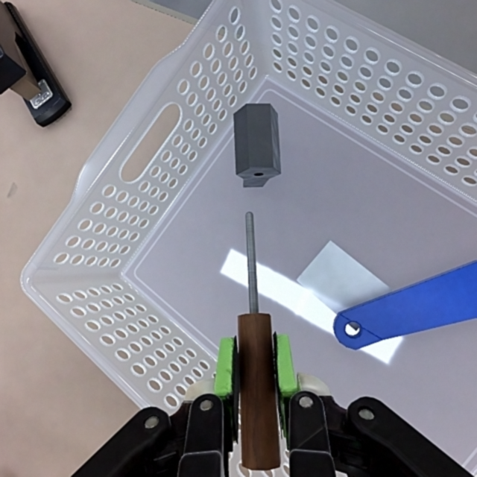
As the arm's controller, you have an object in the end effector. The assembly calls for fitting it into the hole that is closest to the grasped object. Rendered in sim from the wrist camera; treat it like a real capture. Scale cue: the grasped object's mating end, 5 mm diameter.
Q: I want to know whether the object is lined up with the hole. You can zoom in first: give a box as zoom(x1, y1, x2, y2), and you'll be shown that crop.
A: zoom(210, 150, 320, 260)
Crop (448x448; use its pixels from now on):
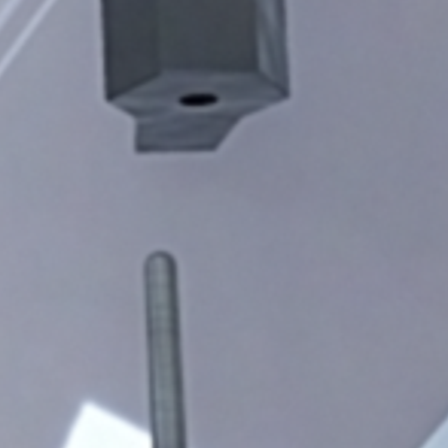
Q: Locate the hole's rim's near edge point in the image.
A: (198,94)
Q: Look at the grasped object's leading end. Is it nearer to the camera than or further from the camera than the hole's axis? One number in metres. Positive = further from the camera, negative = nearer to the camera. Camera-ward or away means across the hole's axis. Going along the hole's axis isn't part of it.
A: -0.002
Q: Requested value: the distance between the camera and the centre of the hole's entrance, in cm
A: 19.5 cm
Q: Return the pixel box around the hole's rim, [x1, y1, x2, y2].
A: [178, 94, 218, 106]
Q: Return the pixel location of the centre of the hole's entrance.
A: (198,100)
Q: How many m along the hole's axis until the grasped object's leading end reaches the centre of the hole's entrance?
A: 0.024 m
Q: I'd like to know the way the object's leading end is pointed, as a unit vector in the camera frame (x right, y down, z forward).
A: [-0.03, -0.92, 0.38]
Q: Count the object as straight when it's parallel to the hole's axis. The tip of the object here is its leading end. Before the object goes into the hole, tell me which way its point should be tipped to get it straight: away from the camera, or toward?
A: Toward
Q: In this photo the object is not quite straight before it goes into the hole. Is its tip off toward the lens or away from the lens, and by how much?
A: Away from the lens, 16.9°
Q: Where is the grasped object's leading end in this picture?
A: (159,252)
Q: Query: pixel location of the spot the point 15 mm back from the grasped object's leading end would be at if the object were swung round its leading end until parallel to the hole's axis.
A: (164,351)
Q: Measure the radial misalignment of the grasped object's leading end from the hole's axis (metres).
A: 0.007 m
